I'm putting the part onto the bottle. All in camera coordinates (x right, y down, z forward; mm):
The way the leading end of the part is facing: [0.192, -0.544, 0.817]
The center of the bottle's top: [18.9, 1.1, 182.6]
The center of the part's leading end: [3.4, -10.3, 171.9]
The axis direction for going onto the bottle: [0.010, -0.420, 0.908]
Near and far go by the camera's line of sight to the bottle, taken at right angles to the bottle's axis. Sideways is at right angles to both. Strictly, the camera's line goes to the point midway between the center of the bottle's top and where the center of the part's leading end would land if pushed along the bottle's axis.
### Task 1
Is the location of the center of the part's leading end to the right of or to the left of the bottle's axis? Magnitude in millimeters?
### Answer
13.4 mm left
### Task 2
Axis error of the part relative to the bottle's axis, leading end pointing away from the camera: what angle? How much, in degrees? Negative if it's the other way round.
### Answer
-7
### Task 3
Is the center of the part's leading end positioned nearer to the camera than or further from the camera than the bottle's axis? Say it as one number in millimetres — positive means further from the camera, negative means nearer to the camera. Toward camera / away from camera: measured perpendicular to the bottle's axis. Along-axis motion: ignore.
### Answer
-16.7
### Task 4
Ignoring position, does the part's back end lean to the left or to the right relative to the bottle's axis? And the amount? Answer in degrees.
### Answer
12° left
